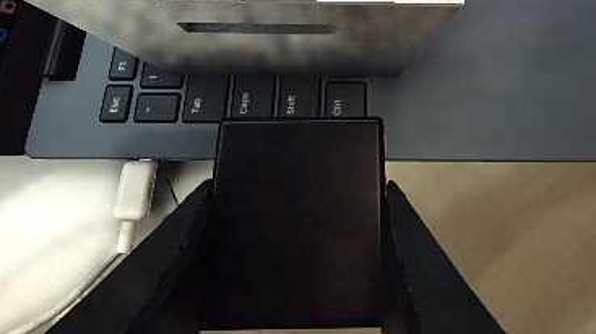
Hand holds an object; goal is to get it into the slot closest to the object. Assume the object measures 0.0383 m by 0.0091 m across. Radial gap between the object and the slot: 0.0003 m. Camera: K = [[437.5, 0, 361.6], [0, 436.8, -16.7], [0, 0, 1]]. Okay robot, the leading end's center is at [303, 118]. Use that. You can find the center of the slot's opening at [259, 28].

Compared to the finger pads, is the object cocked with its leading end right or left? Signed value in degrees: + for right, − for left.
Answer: 0
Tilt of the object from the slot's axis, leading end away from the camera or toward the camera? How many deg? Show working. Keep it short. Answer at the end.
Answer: Leading end at [303, 118]
30 mm back along its center line: [296, 266]
If it were straight, that would be at [296, 264]
The difference has a component of 1.8 px toward the camera
At about 1.12 px/mm, that's 1.8 / 1.12 = 1.6 mm
Its rear end leans asin(1.6 / 30) = 3° that way, so its leading end points away from the camera
So: Away, 3°
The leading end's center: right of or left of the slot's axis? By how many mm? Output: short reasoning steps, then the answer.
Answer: Leading end at [303, 118], slot at [259, 28]
Gap along the axis ≈ 21.6 mm
Pushed straight in, it lands at [307, 30]
Its miss has a component of 47.4 px right
Scale that way ≈ 3.98 px/mm
Offset = 47.4 / 3.98 = 11.9 mm
So: Right, 11.9 mm
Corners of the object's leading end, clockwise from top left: [218, 116], [384, 115], [381, 120], [227, 120]
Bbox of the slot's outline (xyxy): [174, 22, 337, 34]
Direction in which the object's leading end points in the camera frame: [-0.01, -0.91, 0.41]
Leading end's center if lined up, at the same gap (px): [252, 117]
